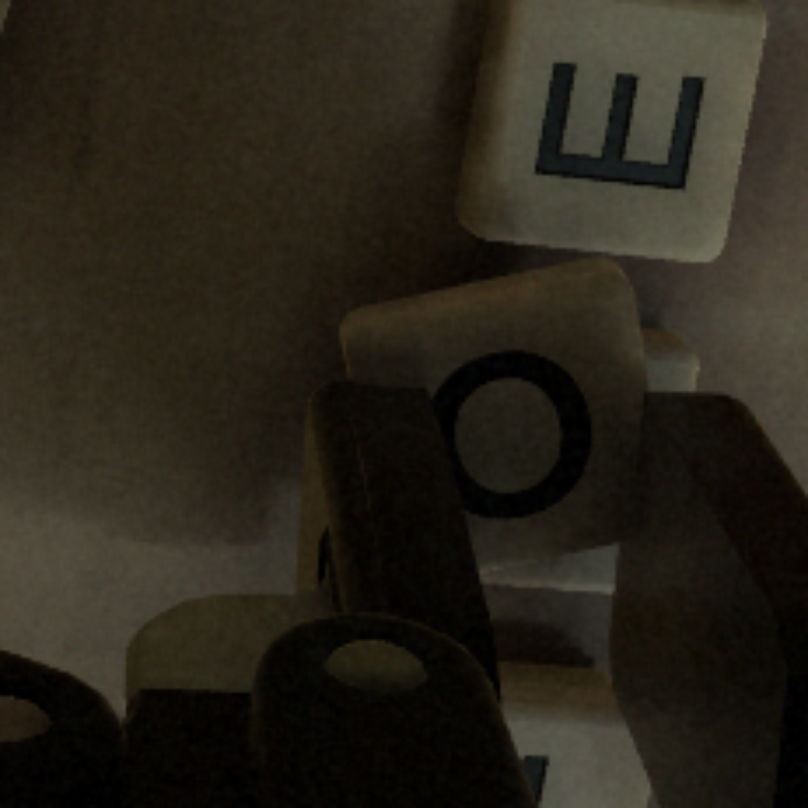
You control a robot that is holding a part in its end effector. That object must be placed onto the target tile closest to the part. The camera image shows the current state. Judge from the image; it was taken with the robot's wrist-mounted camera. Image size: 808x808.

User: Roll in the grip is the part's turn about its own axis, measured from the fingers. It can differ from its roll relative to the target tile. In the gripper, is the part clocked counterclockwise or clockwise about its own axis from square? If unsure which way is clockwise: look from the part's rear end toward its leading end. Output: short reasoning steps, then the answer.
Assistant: Across its leading end, its midline runs from [360, 440] to [639, 381]
Square in the fingers, that would run from [358, 407] to [640, 414]
So it's rolled about 14° counterclockwise
Final answer: counterclockwise
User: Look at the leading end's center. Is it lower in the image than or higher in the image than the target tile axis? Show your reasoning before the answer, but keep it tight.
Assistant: Leading end at [499, 410], target tile at [557, 465]
Gap along the axis ≈ 7.1 mm
Pushed straight on, it lands at [466, 377]
Its miss has a component of 92.9 px up in the image
Scale that way ≈ 13.64 px/mm
Offset = 92.9 / 13.64 = 6.8 mm
Final answer: higher
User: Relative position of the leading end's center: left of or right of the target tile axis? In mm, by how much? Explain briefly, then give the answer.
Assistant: Leading end at [499, 410], target tile at [557, 465]
Gap along the axis ≈ 7.1 mm
Pushed straight on, it lands at [466, 377]
Its miss has a component of 94.8 px left
Scale that way ≈ 13.72 px/mm
Offset = 94.8 / 13.72 = 6.9 mm
Final answer: left, 6.9 mm
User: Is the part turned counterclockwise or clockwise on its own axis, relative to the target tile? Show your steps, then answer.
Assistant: Across its leading end, its midline runs from [360, 440] to [639, 381]
Matched to the target tile, that would run from [360, 393] to [637, 428]
So it's rolled about 21° counterclockwise
Final answer: counterclockwise
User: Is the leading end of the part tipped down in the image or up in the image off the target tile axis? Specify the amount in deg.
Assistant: up, 4°
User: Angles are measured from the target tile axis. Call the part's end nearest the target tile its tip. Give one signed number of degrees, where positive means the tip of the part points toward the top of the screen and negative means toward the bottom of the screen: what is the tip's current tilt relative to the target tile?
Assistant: 4
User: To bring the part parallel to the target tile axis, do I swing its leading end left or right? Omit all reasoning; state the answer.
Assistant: left
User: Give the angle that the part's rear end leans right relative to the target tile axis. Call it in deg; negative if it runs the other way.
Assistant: -7
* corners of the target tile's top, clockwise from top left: [451, 323], [708, 347], [660, 602], [406, 583]
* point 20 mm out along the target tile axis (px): [668, 575]
